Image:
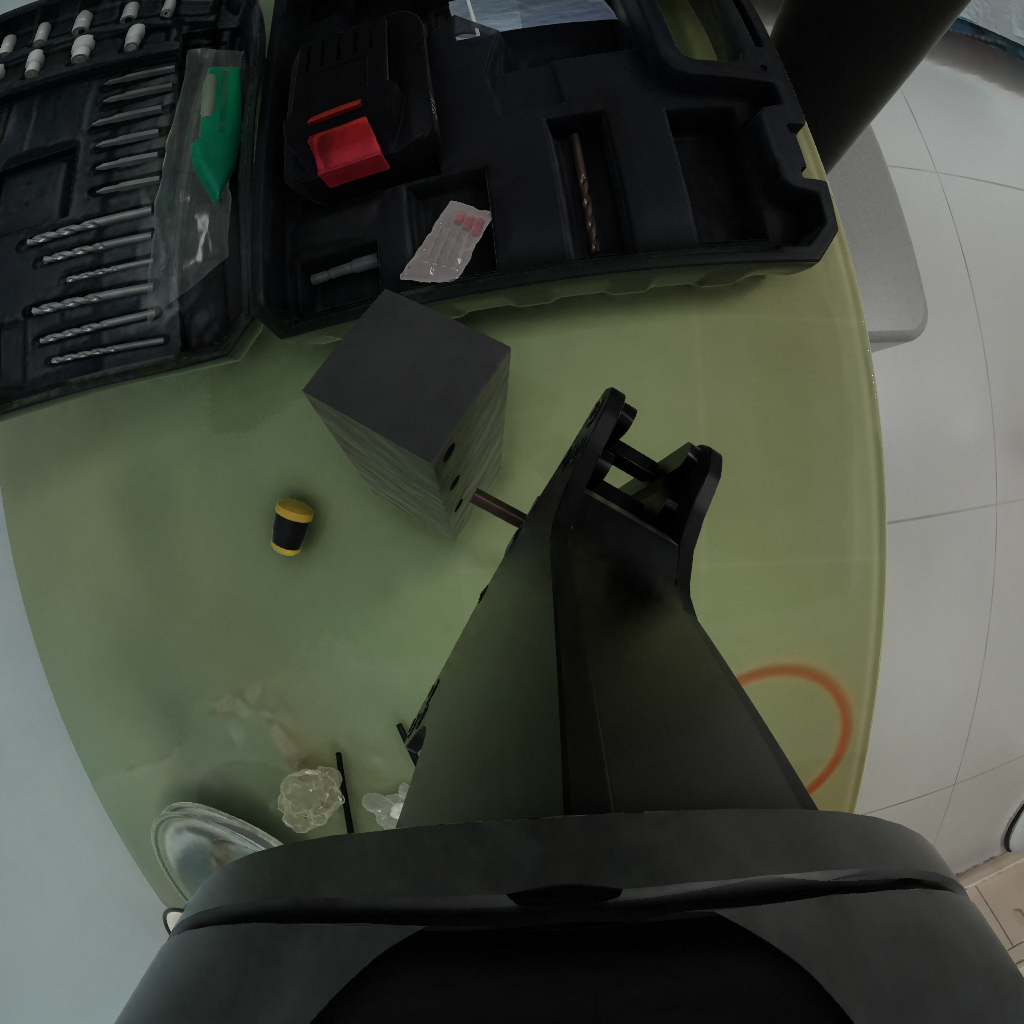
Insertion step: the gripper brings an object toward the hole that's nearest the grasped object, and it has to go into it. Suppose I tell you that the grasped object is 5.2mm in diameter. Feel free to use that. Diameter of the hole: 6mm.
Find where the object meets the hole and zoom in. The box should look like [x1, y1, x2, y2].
[430, 420, 560, 550]
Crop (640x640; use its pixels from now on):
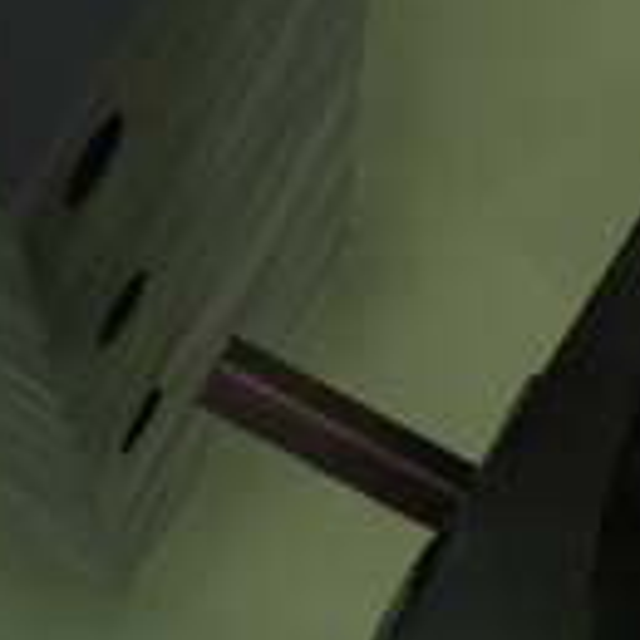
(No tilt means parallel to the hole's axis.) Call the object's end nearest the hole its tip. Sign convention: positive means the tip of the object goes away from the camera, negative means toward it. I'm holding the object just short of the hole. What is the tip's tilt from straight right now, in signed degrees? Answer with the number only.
-15
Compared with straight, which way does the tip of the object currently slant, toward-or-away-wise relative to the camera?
Toward the camera
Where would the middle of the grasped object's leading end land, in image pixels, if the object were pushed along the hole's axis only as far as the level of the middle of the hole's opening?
(118, 315)
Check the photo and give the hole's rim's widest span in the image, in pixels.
94
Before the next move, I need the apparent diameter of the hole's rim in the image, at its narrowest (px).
19
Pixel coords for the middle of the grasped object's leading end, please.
(211, 368)
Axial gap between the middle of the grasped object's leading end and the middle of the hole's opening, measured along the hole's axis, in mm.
7 mm
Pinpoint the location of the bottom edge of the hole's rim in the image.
(98, 351)
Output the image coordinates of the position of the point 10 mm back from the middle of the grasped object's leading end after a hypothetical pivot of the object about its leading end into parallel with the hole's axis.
(346, 444)
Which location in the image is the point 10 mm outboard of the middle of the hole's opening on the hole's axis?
(254, 386)
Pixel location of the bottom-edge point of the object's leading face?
(192, 404)
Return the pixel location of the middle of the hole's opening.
(121, 310)
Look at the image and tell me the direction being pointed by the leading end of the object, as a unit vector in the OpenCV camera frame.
[-0.87, -0.47, -0.17]
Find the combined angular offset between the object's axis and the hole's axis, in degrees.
15
